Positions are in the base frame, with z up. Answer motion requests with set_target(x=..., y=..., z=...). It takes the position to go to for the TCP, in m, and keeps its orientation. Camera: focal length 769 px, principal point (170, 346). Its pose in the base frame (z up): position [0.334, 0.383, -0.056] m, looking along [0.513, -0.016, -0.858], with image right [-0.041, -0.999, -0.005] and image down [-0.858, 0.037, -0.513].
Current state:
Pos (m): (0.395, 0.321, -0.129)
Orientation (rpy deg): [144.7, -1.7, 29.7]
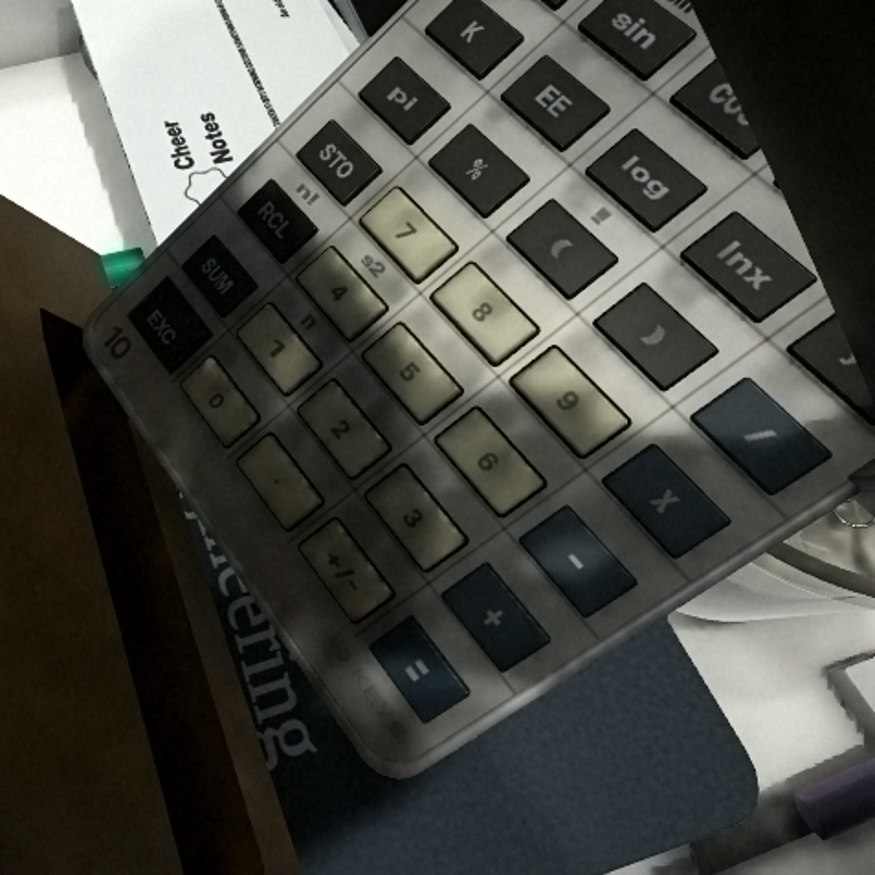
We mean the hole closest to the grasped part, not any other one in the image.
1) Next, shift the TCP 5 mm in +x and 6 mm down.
set_target(x=0.400, y=0.321, z=-0.135)
